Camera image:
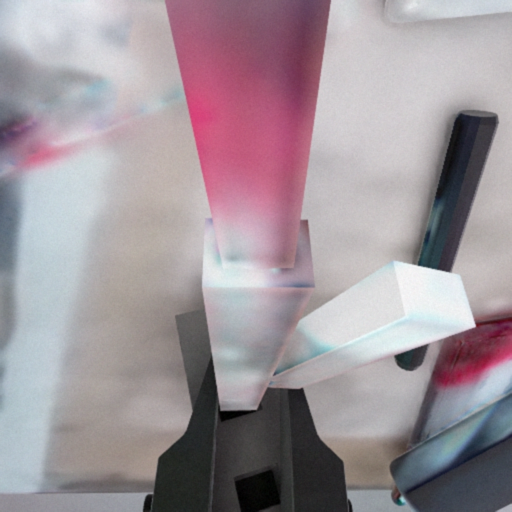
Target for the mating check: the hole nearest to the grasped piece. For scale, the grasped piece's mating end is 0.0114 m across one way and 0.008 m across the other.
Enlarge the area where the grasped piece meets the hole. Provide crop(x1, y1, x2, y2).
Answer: crop(160, 340, 290, 470)
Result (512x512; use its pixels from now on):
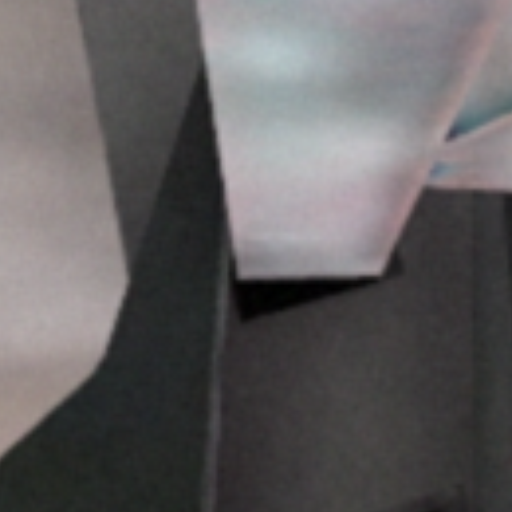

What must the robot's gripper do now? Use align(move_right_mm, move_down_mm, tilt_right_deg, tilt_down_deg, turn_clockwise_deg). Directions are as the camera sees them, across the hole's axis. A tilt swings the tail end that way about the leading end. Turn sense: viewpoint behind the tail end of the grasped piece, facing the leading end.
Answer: align(-0.1, 0.5, 0, -5, -14)
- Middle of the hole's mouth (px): x=307, y=235
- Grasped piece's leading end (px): x=309, y=223
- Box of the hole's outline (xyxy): [212, 152, 404, 322]
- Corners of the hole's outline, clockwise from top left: x=212, y=196, x=370, y=152, x=404, y=274, x=240, y=322
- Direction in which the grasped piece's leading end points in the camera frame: [-0.04, 0.48, 0.88]
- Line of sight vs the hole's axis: 13 deg

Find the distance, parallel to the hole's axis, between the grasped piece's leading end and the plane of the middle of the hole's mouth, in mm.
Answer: Unclear from nearly end-on: probably 0 to 9 mm. A look from the side would settle it.
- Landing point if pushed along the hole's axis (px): x=309, y=228
